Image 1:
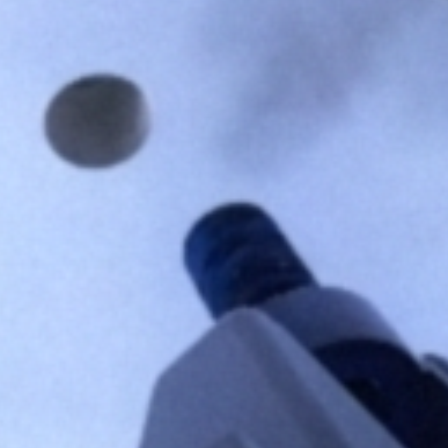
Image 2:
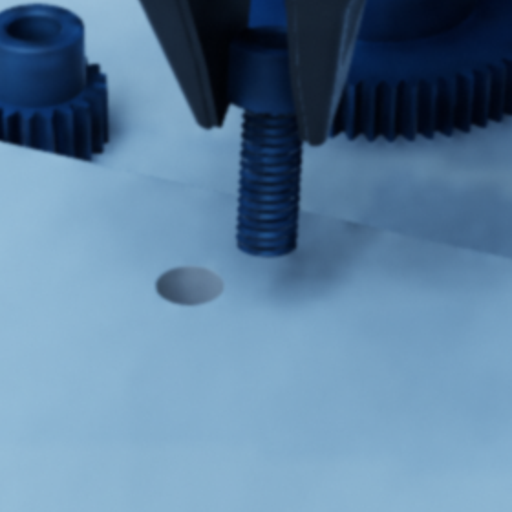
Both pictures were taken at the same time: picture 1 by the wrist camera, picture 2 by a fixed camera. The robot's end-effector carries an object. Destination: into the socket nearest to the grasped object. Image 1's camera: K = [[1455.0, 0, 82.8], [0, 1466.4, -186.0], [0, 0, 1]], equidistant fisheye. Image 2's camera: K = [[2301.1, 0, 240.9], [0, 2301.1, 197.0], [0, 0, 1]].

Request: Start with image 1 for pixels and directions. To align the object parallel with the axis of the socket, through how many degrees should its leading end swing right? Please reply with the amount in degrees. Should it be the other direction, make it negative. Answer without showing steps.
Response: 6

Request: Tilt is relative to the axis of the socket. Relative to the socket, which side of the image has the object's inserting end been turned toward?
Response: Left

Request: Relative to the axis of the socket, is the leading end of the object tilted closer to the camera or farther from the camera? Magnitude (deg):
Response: farther, 10°

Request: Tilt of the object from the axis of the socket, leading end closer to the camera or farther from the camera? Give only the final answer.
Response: farther

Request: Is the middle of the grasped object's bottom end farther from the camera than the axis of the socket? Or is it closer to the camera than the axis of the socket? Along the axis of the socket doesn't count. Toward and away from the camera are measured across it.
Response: farther

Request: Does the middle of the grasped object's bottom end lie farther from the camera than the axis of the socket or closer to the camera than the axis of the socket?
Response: farther
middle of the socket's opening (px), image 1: (99, 122)
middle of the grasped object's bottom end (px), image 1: (229, 245)
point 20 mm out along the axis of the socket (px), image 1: (130, 269)
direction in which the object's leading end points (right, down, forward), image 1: [-0.16, -0.14, 0.98]
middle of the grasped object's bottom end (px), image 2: (266, 245)
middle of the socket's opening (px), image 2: (190, 284)
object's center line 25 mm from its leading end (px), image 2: (276, 62)
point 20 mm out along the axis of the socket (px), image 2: (189, 158)
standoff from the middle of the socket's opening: 9.9 mm
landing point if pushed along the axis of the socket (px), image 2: (265, 306)
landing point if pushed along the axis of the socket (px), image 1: (208, 177)

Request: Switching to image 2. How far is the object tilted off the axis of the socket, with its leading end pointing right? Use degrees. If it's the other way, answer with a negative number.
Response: -2

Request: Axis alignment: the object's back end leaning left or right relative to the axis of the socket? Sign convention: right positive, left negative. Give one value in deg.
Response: 2
